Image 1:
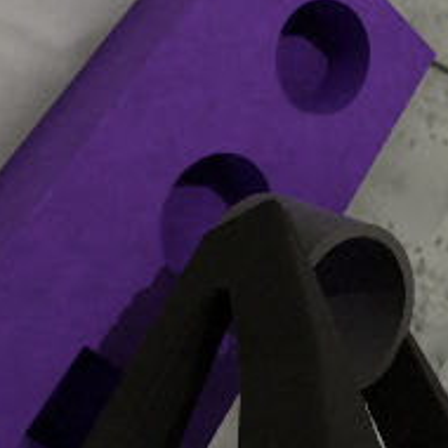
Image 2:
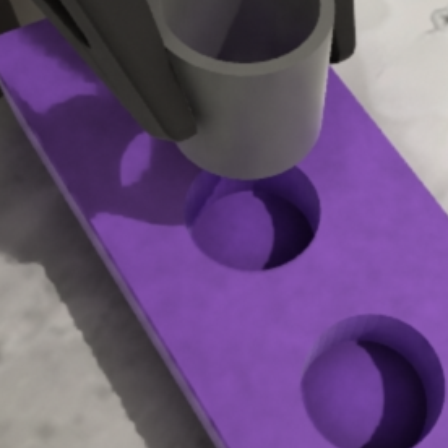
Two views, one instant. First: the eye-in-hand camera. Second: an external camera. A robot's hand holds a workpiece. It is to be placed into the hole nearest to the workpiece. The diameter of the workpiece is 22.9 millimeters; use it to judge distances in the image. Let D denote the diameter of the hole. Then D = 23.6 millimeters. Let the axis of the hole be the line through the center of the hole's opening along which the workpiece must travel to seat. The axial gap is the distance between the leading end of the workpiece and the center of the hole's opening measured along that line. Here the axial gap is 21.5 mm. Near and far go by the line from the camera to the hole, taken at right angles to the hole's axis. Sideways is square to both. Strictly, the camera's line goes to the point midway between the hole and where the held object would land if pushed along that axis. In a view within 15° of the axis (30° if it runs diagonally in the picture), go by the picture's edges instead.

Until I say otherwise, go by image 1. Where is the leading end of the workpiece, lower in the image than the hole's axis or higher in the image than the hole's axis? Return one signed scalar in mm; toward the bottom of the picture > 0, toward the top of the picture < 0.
4.2

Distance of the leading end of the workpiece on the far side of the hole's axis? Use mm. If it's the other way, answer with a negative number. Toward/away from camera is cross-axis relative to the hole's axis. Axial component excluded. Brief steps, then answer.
Image 1: leading end at (261, 265), hole at (218, 219)
Image 2: leading end at (246, 114), hole at (253, 209)
Let g be the gap along the axis, d the offset away from image 1's camera, and s the offset downward in image 1
s ≈ 4.2 mm
In image 1 it looks 9.2 mm out along the axis: 0.54 g + 0.84 d - 0.02 s = 9.2
In image 2 it looks 14.5 mm out along the axis: 0.47 g - 0.61 d + 0.64 s = 14.5
Solving: g = 21.5 mm, d = -2.8 mm
Answer: -2.8
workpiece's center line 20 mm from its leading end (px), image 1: (336, 300)
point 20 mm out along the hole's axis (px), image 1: (278, 243)
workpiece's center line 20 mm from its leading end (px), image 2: (242, 22)
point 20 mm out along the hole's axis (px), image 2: (252, 147)
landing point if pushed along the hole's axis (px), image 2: (247, 184)
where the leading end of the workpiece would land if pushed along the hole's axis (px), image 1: (196, 236)

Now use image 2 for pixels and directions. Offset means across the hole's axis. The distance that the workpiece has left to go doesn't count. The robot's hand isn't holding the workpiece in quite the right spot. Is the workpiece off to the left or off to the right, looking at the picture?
It's off to the left.

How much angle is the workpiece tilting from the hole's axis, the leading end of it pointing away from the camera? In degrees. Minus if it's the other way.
0
